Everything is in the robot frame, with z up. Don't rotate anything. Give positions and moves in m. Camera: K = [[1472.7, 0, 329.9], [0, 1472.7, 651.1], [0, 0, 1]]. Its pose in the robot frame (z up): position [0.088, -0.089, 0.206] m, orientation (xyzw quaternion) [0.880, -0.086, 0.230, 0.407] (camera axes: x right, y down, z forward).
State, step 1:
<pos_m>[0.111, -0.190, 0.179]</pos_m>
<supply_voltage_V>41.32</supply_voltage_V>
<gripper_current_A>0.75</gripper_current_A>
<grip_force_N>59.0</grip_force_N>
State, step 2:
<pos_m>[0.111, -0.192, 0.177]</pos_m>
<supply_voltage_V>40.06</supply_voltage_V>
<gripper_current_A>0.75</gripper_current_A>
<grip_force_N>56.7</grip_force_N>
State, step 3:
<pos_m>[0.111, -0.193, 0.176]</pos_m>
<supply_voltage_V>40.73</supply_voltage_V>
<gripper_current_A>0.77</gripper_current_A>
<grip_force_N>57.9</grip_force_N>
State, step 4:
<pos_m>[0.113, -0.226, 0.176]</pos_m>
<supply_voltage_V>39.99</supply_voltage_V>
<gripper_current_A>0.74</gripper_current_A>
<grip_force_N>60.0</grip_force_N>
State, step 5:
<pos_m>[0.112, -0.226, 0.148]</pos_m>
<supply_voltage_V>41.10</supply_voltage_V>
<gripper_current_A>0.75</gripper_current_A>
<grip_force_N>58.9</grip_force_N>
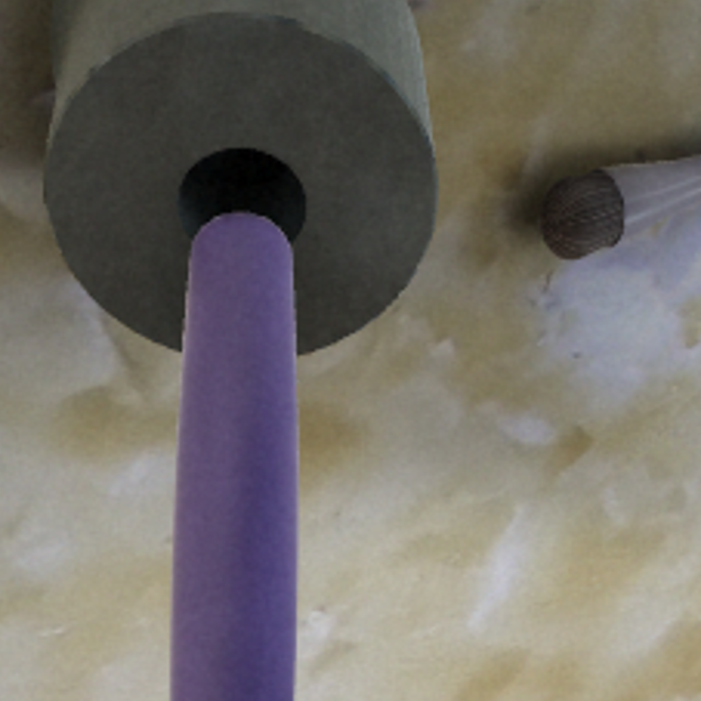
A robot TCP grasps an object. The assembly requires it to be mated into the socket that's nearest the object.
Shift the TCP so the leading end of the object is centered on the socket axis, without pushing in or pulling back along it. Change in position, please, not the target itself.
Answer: [0.000, -0.005, 0.000]
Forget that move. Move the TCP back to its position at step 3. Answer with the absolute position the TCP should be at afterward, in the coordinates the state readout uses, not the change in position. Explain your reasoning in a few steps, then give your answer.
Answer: Now at [0.112, -0.226, 0.148]
Move by [-0.001, 0.033, 0.028]
x: 0.112 - 0.001 = 0.111
y: -0.226 + 0.033 = -0.193
z: 0.148 + 0.028 = 0.176
Answer: [0.111, -0.193, 0.176]
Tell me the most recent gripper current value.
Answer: 0.75 A
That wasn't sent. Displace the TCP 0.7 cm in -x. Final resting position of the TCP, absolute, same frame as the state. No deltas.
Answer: [0.105, -0.226, 0.148]
